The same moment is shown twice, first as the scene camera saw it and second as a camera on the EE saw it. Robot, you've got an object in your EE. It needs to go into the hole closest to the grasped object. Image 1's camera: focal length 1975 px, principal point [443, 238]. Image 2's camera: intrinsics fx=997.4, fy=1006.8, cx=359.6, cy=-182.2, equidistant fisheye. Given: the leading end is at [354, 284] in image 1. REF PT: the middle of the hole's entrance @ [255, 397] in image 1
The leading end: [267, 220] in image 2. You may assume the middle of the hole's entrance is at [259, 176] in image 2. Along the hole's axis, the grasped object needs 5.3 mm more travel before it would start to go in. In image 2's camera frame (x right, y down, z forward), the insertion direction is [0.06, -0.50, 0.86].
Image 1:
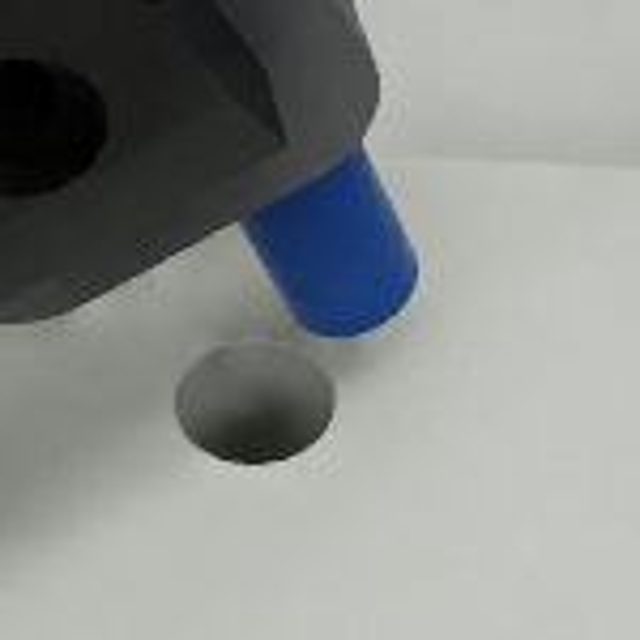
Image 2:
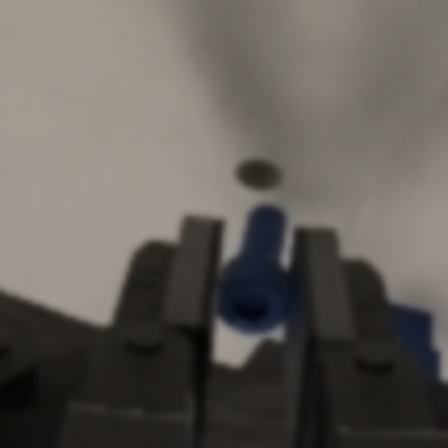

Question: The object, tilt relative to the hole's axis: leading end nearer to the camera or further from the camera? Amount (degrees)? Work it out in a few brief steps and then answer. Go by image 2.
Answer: If it were straight, the object would be seen about 54° from end-on
It's seen about 34° from end-on
Its rear end leans 54 - 34 = 20° nearer to the camera, so its leading end points further from the camera
So: Further, 20 degrees
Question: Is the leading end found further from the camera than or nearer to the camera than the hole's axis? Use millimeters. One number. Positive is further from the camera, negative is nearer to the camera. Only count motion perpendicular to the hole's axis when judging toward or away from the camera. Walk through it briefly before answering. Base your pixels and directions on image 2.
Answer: Image 2: leading end at [267, 220], hole at [259, 176]
Image 1: leading end at [354, 284], hole at [255, 397]
Let g be the gap along the axis, d the offset away from image 2's camera, and s the offset to the right in image 2
s ≈ 2.8 mm
In image 2 it looks 7.9 mm out along the axis: 0.78 g + 0.63 d - 0.01 s = 7.9
In image 1 it looks 5.7 mm across the axis (right is positive): 0.99 d - 0.13 s = 5.7
Solving: g = 5.2 mm, d = 6.1 mm
So: 6.1
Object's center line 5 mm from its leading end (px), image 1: [326, 232]
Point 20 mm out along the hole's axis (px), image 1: [247, 142]
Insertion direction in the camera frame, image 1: [-0.05, 0.69, 0.73]
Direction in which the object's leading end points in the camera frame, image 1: [0.27, 0.58, 0.76]
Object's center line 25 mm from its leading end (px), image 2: [251, 301]
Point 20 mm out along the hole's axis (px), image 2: [244, 263]
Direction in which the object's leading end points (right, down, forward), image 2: [0.03, -0.18, 0.98]
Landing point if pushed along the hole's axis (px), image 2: [271, 198]
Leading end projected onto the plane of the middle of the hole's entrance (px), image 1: [353, 345]
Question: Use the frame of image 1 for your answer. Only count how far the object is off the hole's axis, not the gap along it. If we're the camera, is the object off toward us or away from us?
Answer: away from us
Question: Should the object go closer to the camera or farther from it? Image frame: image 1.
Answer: Closer
